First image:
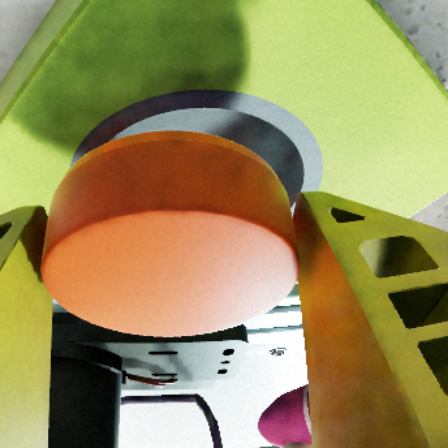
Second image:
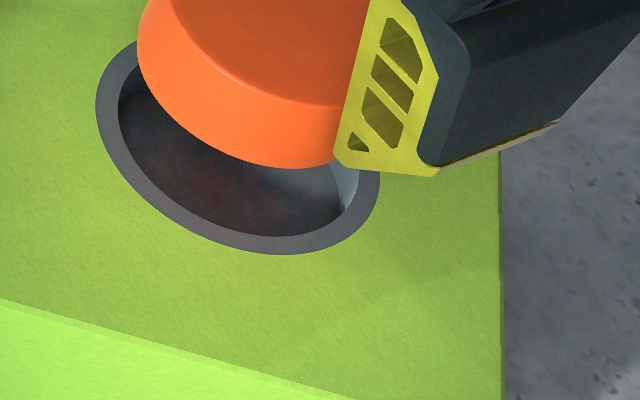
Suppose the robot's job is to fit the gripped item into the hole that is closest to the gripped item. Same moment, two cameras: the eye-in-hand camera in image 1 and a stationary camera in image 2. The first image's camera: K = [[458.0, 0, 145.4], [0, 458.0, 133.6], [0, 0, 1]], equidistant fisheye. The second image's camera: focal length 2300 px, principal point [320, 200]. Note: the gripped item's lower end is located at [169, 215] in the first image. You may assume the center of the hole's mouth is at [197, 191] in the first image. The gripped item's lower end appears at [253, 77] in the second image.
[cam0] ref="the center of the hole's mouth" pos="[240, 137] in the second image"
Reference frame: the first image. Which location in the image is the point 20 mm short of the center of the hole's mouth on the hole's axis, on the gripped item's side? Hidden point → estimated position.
[202, 264]
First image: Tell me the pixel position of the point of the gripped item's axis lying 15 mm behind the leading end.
[170, 274]
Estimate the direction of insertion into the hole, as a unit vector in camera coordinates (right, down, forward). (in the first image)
[0.01, -0.68, 0.73]
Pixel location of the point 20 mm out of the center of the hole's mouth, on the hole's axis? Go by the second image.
[274, 70]
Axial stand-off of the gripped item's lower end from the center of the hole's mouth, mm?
9.7 mm
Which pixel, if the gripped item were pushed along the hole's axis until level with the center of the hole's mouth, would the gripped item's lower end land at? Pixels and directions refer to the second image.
[237, 109]
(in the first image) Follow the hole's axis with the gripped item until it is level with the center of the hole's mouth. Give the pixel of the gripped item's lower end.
[168, 181]
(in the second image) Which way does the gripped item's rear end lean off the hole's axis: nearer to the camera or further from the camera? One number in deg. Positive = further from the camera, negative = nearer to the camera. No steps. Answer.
1
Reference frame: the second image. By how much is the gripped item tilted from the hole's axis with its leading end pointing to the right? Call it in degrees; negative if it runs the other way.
0
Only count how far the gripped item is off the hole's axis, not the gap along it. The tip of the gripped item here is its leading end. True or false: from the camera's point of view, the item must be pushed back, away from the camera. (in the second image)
False
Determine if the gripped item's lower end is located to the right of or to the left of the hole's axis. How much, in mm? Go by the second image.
left, 3.1 mm
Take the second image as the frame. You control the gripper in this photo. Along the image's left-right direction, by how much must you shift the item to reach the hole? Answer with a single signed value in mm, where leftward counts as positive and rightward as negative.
-3.1 mm
